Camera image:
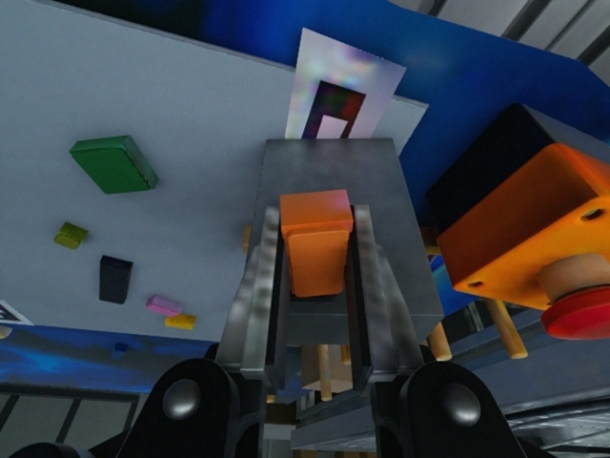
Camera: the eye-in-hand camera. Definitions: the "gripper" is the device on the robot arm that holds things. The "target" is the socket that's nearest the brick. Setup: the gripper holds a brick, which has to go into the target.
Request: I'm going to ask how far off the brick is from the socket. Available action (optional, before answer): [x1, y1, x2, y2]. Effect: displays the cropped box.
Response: [190, 160, 430, 400]
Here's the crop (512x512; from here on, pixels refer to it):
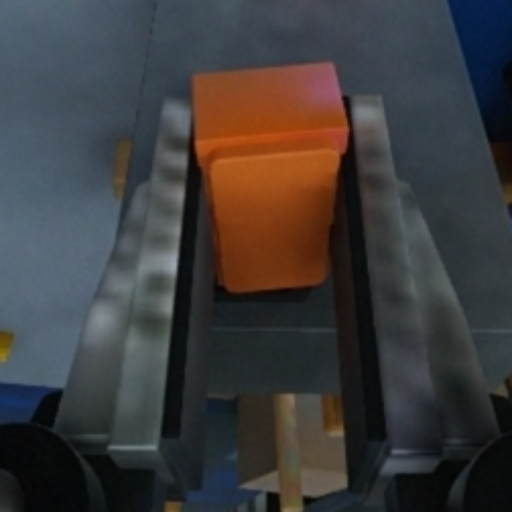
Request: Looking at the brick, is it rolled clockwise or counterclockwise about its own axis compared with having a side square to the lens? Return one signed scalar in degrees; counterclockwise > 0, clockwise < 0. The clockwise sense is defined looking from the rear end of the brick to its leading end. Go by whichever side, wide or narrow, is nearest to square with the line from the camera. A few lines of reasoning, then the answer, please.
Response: Across its leading end, its midline runs from (216, 261) to (325, 251)
Square to the camera, that would run from (216, 257) to (326, 255)
So it's rolled about 5° counterclockwise
Answer: 5
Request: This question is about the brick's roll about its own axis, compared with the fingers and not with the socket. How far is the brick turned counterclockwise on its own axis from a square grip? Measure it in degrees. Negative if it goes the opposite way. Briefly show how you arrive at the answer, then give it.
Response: Across its leading end, its midline runs from (216, 261) to (325, 251)
Square in the fingers, that would run from (216, 256) to (326, 256)
So it's rolled about 6° counterclockwise
Answer: 6
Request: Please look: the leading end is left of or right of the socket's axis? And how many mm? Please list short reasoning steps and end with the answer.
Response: Leading end at (270, 256), socket at (237, 247)
Gap along the axis ≈ 13.7 mm
Pushed straight in, it lands at (270, 299)
Its miss has a component of 30.9 px right
Scale that way ≈ 6.05 px/mm
Offset = 30.9 / 6.05 = 5.1 mm
Answer: 5.1 mm right
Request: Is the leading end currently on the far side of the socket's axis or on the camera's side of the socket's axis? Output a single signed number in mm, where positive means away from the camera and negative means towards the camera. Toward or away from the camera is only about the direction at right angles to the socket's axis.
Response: -9.8
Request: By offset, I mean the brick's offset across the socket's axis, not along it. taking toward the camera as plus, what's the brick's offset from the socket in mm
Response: +9.8 mm
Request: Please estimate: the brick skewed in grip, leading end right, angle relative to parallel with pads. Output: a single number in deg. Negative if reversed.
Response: 0
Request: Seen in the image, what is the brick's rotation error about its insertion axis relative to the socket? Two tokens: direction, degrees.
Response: anticlockwise 6
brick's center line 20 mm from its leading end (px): (269, 173)
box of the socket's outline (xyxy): [172, 206, 301, 292]
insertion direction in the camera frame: [0.02, 0.63, 0.77]
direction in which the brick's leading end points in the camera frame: [0.04, 0.63, 0.78]
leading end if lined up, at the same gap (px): (235, 201)
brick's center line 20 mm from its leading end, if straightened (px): (272, 171)
